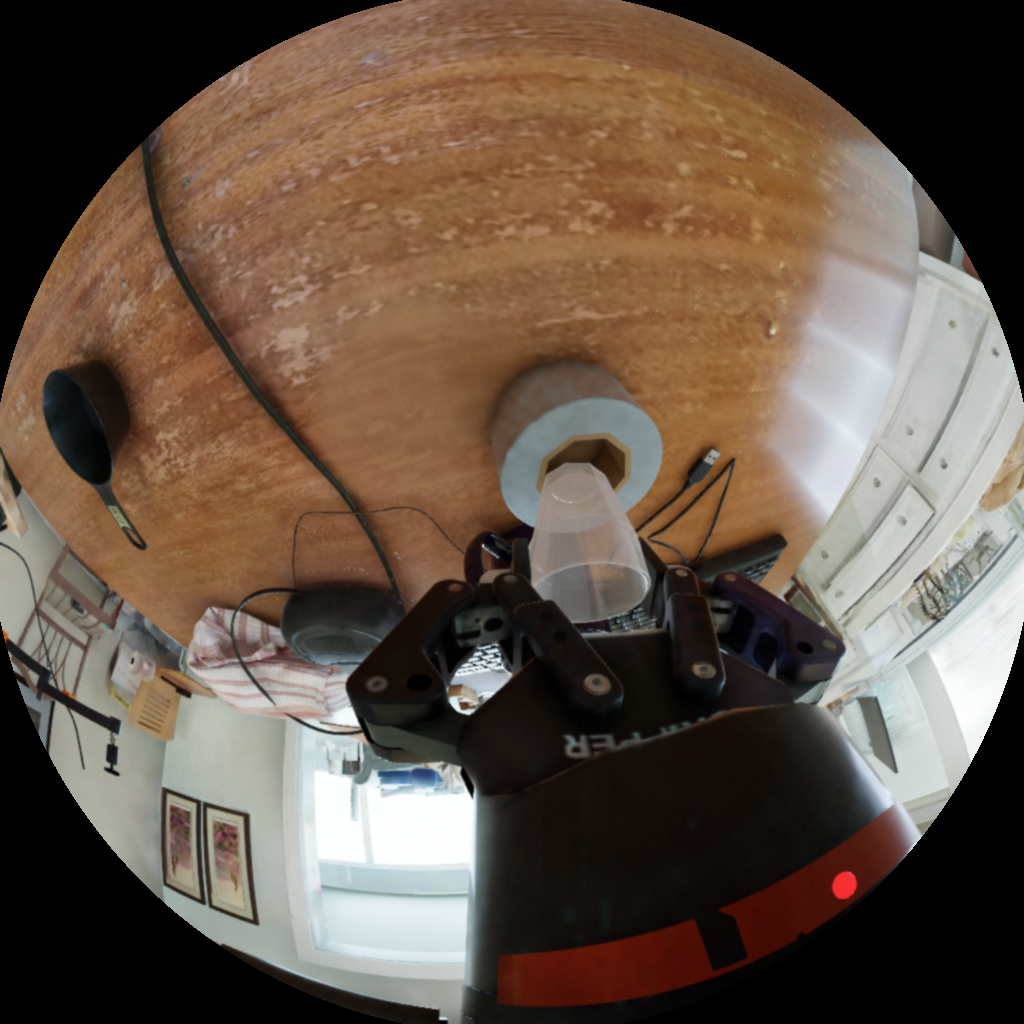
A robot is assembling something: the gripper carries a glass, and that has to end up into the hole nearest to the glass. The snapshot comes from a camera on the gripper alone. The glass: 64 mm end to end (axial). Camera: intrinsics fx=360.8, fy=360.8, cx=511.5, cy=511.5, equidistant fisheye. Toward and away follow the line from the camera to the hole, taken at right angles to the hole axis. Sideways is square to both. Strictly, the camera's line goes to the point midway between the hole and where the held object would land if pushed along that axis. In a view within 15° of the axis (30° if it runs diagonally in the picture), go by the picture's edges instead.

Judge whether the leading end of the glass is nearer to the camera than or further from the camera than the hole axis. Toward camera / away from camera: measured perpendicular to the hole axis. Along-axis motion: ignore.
nearer
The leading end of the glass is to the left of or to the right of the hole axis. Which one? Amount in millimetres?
7.9 mm left
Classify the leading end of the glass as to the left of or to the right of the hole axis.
left
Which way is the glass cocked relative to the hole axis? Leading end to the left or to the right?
right
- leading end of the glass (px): [574, 486]
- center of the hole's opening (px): [585, 475]
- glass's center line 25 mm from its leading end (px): [579, 523]
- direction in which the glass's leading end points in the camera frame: [0.01, -0.74, 0.67]
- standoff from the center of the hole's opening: 8.7 mm
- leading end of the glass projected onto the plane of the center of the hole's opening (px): [569, 475]
